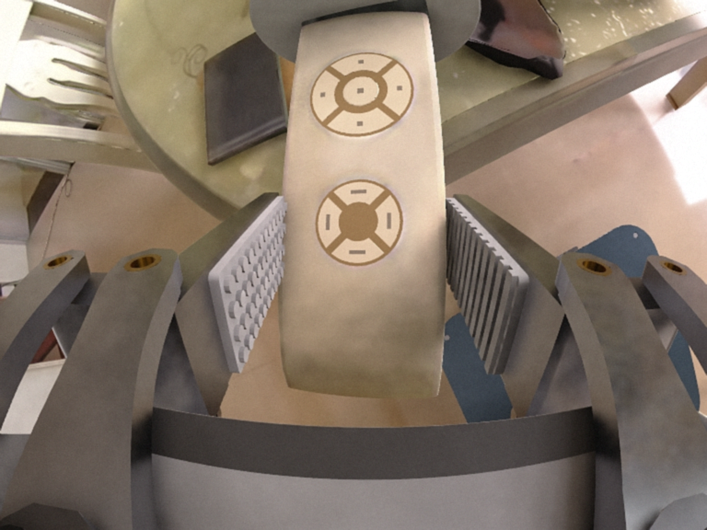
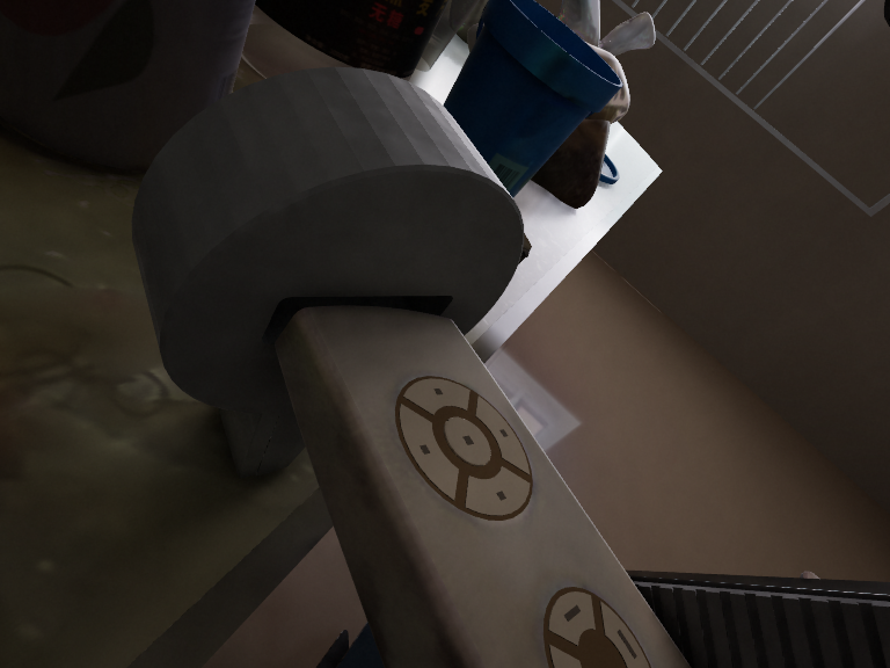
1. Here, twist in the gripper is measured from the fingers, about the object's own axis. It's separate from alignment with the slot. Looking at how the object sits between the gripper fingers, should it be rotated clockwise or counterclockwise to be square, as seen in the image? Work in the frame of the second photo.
Clockwise
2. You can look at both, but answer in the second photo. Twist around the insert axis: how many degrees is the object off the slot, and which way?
7°, clockwise
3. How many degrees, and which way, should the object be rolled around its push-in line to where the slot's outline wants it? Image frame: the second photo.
7° counterclockwise.
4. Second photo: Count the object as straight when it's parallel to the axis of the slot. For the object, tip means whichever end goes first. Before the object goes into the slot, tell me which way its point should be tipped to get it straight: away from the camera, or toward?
Toward
